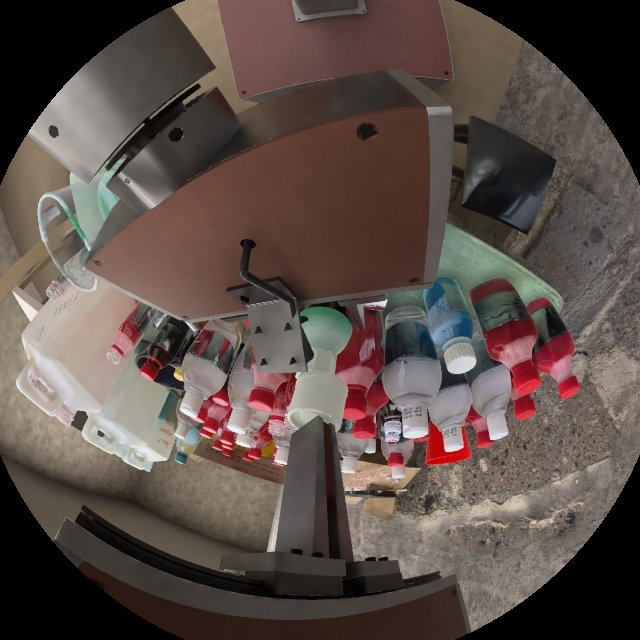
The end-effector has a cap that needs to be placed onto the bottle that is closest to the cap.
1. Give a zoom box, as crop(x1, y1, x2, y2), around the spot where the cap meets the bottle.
crop(280, 320, 410, 450)
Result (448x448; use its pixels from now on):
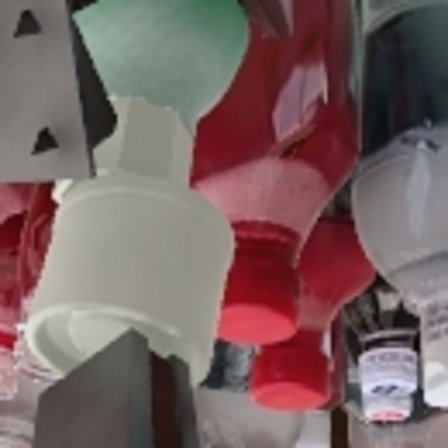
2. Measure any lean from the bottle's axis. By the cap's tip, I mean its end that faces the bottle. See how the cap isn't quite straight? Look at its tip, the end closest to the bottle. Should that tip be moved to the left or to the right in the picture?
Left
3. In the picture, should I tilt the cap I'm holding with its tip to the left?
Yes
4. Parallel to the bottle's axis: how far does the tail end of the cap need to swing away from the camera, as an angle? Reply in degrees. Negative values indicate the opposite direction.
8.1
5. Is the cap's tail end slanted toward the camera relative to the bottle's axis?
yes
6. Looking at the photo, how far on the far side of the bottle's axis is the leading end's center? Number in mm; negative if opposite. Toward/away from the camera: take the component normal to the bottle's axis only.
-12
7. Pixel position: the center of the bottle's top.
(118, 204)
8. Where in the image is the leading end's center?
(146, 228)
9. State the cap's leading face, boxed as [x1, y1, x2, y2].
[59, 168, 235, 279]
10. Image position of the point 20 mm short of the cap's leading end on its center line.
(123, 324)
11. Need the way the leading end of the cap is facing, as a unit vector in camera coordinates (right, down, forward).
[0.19, -0.59, 0.79]
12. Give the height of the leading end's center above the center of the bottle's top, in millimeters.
11 mm
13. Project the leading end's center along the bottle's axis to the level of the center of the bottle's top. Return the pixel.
(153, 177)
